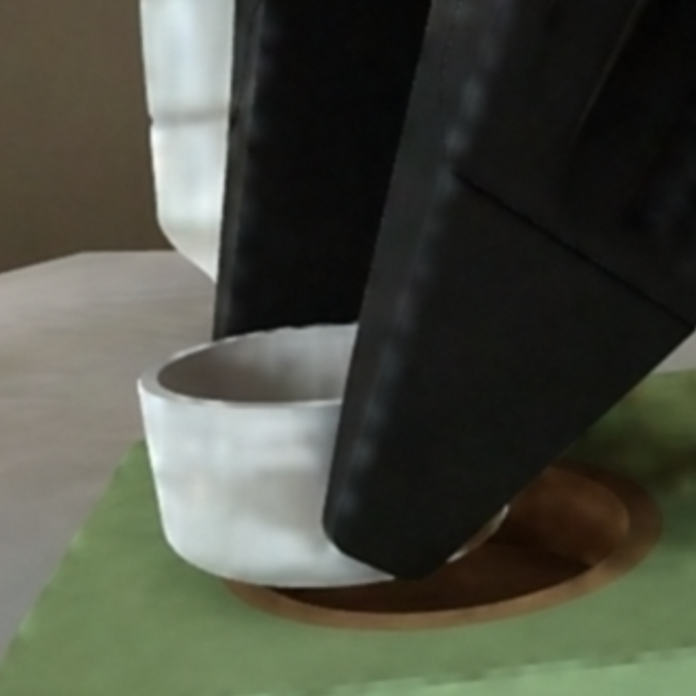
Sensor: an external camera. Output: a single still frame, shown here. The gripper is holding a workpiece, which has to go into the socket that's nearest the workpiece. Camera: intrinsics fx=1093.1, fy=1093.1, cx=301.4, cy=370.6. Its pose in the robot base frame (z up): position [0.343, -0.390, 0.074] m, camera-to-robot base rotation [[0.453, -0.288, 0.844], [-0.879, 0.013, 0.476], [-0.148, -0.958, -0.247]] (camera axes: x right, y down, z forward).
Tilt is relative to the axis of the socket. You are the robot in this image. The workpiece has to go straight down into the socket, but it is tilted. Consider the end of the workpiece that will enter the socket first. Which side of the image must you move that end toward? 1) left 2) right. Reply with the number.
2

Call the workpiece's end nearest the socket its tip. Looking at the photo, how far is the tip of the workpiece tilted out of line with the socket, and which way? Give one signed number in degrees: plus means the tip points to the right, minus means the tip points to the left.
-3.4°

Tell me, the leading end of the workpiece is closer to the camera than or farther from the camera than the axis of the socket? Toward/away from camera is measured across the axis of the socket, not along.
farther

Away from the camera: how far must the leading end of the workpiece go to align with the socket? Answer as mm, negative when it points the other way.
-1.8

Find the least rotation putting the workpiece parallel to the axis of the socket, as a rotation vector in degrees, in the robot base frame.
[-3, -2, 0]

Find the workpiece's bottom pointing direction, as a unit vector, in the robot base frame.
[-0.04, 0.05, -1.00]

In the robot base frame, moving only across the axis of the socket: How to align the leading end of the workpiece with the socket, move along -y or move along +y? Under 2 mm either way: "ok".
-y

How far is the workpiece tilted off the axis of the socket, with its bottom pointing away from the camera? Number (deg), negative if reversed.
-0.6

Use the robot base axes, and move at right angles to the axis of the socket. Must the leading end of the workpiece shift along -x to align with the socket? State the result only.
no

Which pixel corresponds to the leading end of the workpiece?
x=336, y=524

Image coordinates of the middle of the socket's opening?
x=433, y=527

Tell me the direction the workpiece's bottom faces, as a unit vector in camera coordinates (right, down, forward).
[0.09, 0.97, 0.24]

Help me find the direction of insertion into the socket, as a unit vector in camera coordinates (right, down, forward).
[0.15, 0.96, 0.25]

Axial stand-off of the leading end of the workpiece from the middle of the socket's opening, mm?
1.1 mm

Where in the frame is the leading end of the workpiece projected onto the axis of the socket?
x=432, y=518

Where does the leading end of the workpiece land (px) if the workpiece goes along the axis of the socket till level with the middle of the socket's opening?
x=337, y=533
